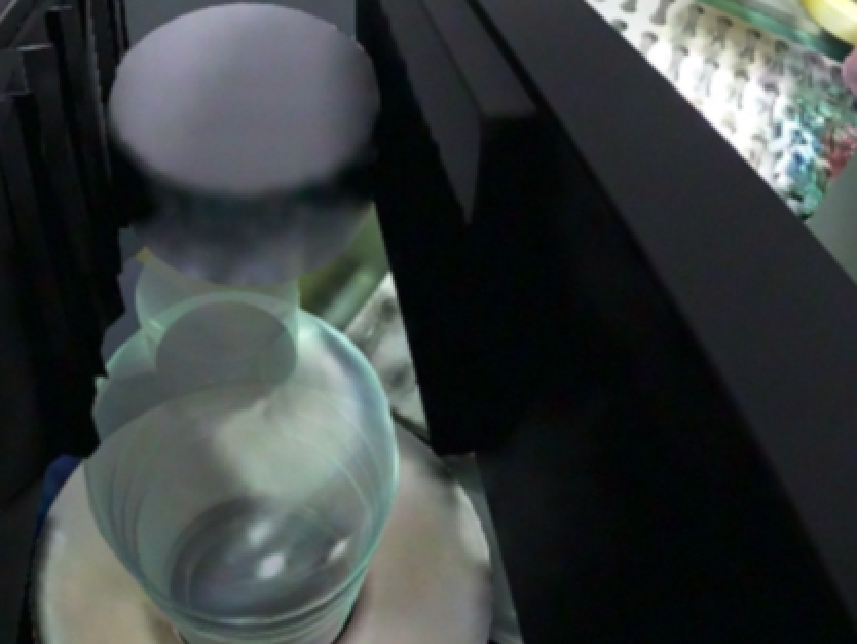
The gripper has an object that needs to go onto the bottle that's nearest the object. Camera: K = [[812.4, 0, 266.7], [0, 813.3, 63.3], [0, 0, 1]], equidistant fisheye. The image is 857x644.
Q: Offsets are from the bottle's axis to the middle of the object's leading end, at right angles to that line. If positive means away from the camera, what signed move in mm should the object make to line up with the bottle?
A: +7.1 mm

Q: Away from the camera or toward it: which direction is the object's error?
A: Toward the camera.

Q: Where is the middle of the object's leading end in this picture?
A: (248, 185)

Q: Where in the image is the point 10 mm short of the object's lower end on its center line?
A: (245, 116)

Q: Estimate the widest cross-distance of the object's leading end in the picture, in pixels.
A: 249

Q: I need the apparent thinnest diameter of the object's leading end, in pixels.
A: 195

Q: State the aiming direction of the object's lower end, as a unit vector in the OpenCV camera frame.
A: [0.01, 0.73, 0.68]

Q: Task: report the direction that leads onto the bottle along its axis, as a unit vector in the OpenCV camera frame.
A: [0.02, 0.75, 0.67]

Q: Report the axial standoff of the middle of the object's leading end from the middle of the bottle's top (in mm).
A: 30.1

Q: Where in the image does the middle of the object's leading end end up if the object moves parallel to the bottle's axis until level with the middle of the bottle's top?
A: (257, 333)
